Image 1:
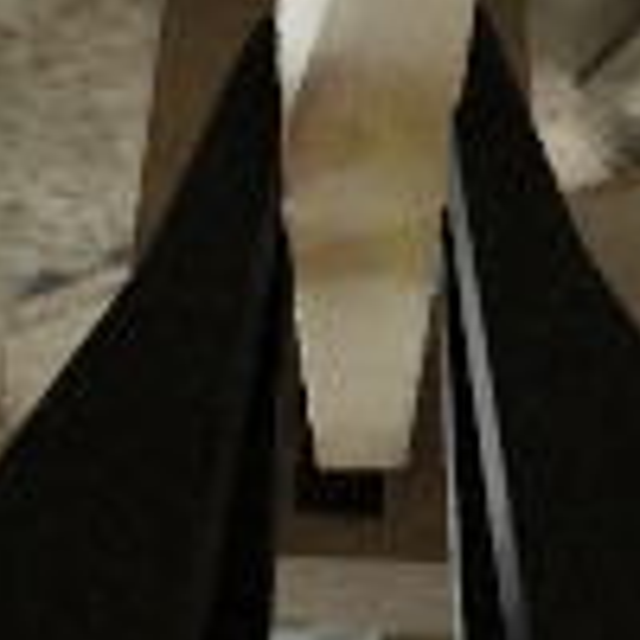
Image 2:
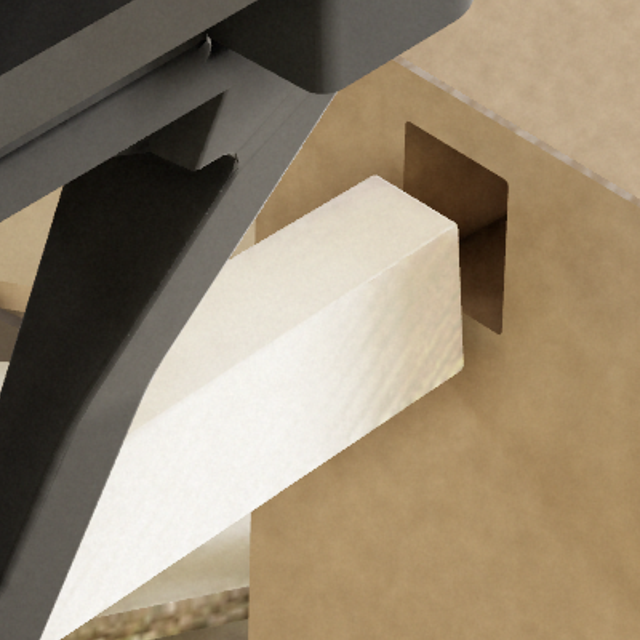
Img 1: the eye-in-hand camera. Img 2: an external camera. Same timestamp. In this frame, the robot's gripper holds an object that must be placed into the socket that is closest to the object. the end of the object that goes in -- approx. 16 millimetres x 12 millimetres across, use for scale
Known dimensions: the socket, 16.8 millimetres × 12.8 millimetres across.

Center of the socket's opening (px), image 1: (342, 452)
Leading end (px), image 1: (360, 413)
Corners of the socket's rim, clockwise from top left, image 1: (295, 389), (393, 393), (391, 517), (289, 513)
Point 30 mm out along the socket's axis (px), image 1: (346, 365)
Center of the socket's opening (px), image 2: (453, 228)
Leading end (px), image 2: (423, 269)
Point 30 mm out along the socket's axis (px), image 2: (203, 366)
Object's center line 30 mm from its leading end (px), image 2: (177, 420)
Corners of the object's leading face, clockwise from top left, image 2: (375, 171), (465, 219), (470, 367), (382, 317)
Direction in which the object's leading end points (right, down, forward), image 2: [0.69, -0.43, 0.59]
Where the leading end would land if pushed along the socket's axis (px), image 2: (435, 262)
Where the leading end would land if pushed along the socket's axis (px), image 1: (359, 416)
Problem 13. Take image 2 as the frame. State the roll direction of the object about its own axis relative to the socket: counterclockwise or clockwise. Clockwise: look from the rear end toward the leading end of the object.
Counterclockwise
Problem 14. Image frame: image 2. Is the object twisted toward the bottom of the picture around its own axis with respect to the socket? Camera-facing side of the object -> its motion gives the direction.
No
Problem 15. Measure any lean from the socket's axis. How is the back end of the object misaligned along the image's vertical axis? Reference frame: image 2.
Tilted down
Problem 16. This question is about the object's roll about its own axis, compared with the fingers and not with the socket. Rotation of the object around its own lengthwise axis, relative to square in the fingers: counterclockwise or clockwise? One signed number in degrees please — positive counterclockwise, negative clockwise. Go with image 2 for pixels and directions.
2
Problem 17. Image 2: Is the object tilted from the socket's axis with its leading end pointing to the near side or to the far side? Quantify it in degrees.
Near side, 1 degree
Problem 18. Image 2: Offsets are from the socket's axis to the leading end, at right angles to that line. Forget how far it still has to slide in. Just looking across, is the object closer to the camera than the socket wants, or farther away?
farther away
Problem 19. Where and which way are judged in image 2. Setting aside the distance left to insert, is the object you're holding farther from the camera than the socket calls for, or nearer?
Farther
